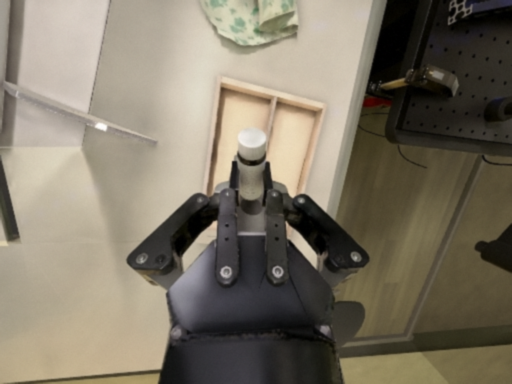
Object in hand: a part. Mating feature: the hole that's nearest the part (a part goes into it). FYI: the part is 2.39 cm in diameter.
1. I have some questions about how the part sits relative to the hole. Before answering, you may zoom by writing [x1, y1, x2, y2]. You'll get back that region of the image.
[190, 130, 320, 260]
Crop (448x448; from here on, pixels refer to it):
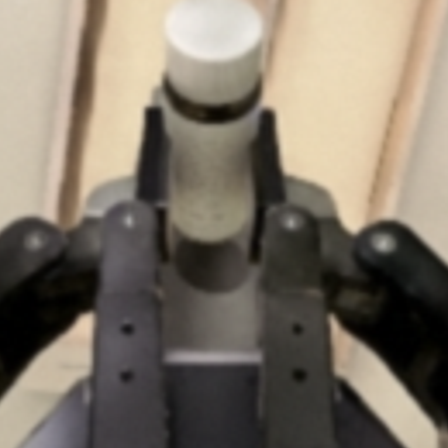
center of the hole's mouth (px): (211, 261)
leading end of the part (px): (208, 213)
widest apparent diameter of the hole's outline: 79 px
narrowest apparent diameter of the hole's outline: 60 px
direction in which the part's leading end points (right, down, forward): [-0.04, 0.51, 0.86]
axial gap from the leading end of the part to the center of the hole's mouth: 21.0 mm
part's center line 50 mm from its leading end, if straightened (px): (251, 84)
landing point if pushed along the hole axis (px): (195, 254)
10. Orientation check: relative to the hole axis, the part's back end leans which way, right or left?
left
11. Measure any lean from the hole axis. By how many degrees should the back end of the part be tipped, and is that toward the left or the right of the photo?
8°, toward the right.
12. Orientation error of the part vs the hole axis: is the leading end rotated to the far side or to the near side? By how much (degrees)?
far side, 15 degrees
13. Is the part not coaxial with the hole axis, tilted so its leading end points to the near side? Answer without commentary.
no
